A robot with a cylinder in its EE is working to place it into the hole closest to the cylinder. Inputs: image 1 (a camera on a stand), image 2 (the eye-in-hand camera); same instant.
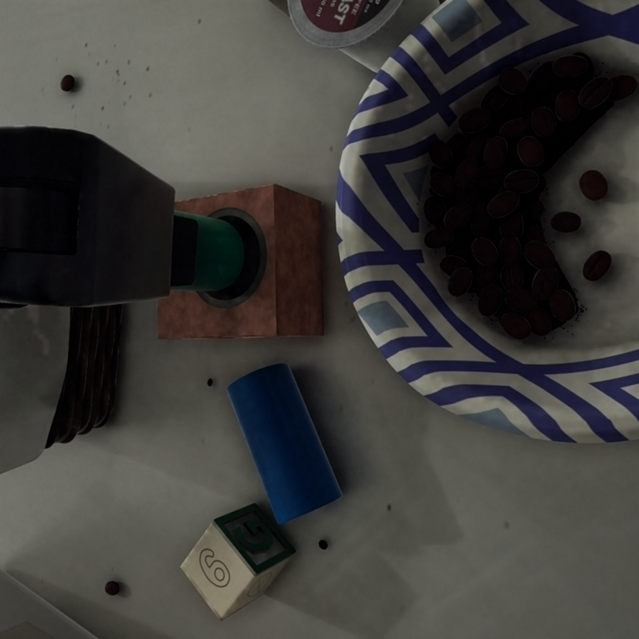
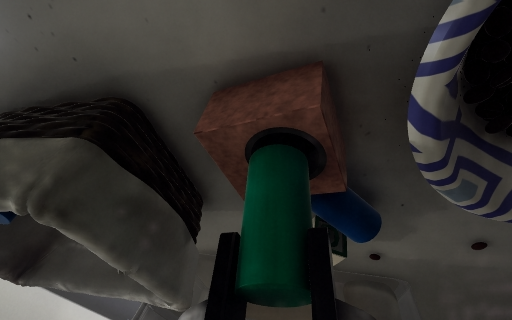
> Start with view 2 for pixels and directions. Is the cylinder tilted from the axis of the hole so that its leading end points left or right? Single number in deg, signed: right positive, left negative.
-7
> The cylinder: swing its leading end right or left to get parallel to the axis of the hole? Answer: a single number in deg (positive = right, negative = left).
7
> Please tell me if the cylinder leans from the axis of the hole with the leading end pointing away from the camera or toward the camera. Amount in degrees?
0 degrees
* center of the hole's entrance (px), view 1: [225, 257]
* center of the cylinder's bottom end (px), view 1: [213, 255]
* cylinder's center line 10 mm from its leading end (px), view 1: [199, 253]
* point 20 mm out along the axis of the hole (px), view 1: [191, 252]
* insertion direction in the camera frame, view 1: [0.50, 0.02, 0.87]
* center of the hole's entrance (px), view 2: [284, 158]
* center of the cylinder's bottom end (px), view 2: [278, 164]
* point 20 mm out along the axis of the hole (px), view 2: [279, 190]
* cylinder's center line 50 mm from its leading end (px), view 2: [275, 267]
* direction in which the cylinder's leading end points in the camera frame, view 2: [0.07, -0.75, 0.66]
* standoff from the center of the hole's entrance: 4 mm
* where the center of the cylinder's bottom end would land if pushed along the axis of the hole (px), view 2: [279, 158]
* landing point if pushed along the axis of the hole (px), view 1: [220, 256]
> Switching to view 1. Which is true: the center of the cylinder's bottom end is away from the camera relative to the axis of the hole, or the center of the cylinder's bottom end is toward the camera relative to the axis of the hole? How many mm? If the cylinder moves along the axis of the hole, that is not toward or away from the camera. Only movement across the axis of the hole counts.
away, 3 mm
